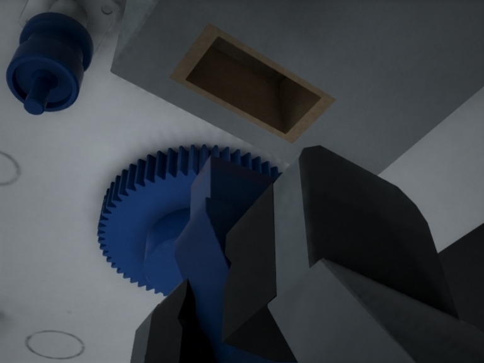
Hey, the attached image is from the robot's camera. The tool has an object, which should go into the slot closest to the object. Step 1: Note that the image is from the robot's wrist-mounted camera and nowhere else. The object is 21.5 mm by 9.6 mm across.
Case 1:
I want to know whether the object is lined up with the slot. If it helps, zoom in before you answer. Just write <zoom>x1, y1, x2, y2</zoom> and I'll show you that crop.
<zoom>110, 0, 390, 280</zoom>
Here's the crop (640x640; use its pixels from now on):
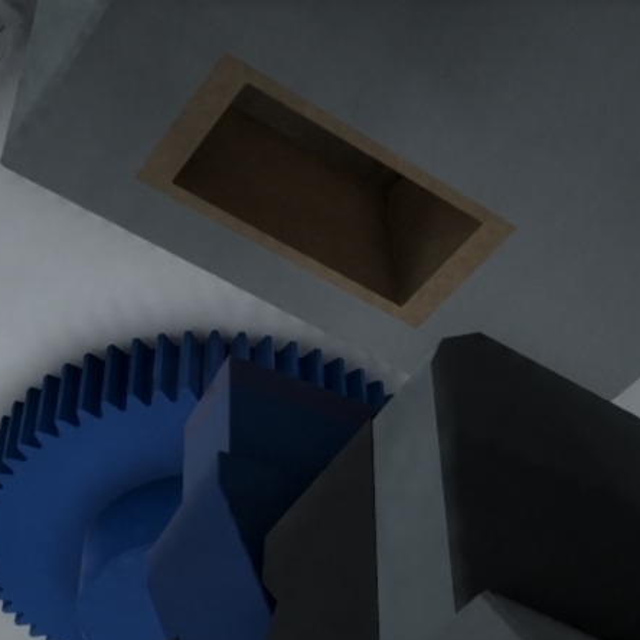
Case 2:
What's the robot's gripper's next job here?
Roll the object 8° clockwise, as seen from its back end. Then guide it straight in.
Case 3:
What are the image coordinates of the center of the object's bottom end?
(340, 436)
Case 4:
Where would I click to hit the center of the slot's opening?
(330, 203)
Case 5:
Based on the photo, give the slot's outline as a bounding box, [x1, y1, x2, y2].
[170, 81, 483, 307]
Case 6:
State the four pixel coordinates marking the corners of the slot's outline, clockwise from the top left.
(246, 81), (483, 223), (401, 307), (170, 182)
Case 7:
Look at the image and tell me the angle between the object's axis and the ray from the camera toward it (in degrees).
45°
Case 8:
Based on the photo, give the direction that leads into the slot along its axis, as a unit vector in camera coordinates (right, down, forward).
[-0.03, -0.71, 0.71]
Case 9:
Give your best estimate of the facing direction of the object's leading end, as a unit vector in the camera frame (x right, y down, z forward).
[-0.04, -0.70, 0.71]
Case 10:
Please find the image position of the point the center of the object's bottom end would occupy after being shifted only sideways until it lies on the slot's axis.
(348, 433)
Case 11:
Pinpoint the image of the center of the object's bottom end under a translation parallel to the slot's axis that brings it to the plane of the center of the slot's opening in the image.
(323, 206)
